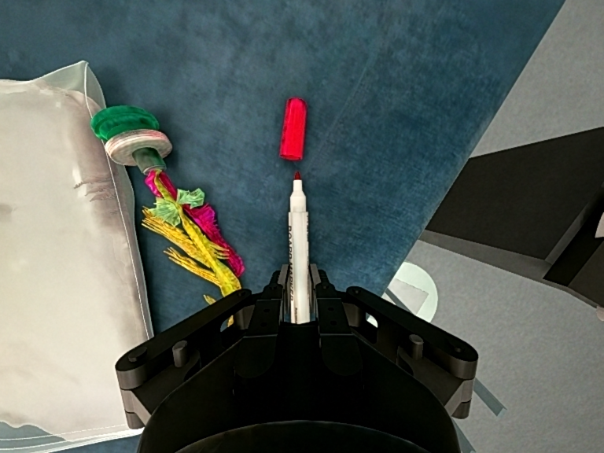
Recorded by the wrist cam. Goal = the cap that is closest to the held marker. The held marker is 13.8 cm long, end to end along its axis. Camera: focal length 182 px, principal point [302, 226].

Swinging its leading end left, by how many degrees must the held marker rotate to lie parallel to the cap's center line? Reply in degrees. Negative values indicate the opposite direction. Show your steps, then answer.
Leading end at [297, 171]
50 mm back along its center line: [298, 234]
If it were straight, that would be at [290, 233]
The difference has a component of 8.4 px right
At about 1.21 px/mm, that's 8.4 / 1.21 = 6.9 mm
Its tail end leans asin(6.9 / 50) = 8° that way, so its leading end points left
So: -8

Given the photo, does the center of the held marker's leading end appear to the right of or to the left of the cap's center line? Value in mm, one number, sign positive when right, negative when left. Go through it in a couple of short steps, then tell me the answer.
Leading end at [297, 171], cap at [290, 157]
Gap along the axis ≈ 9.3 mm
Pushed straight in, it lands at [298, 159]
Its miss has a component of 8.1 px right
Scale that way ≈ 1.29 px/mm
Offset = 8.1 / 1.29 = 6.3 mm
So: 6.3
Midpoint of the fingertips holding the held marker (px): [299, 278]
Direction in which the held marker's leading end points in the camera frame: [-0.02, -1.00, -0.09]
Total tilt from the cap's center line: 9 degrees
